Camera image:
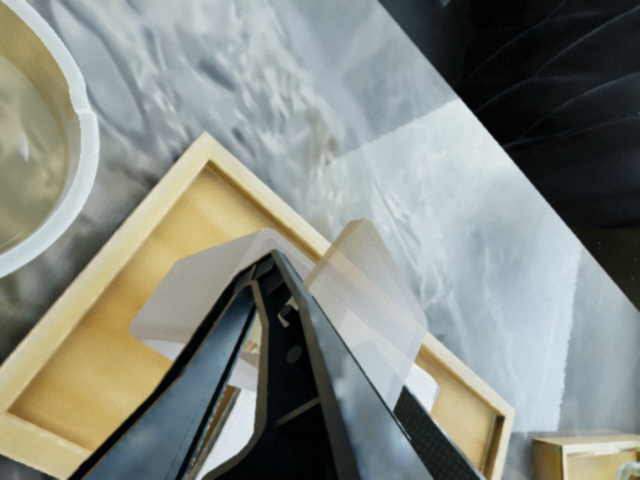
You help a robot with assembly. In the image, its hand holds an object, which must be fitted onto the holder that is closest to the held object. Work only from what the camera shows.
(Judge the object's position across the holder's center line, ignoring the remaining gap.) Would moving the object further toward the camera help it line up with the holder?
Yes

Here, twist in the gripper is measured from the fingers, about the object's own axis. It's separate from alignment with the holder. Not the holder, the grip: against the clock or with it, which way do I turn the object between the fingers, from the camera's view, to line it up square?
against

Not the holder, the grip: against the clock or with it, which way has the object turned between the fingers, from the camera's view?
with

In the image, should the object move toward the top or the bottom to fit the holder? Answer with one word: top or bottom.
top

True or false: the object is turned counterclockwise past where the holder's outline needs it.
False

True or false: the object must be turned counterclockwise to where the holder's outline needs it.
True

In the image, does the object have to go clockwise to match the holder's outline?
No.

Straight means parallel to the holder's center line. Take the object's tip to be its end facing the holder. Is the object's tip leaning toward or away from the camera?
It's leaning toward the camera.
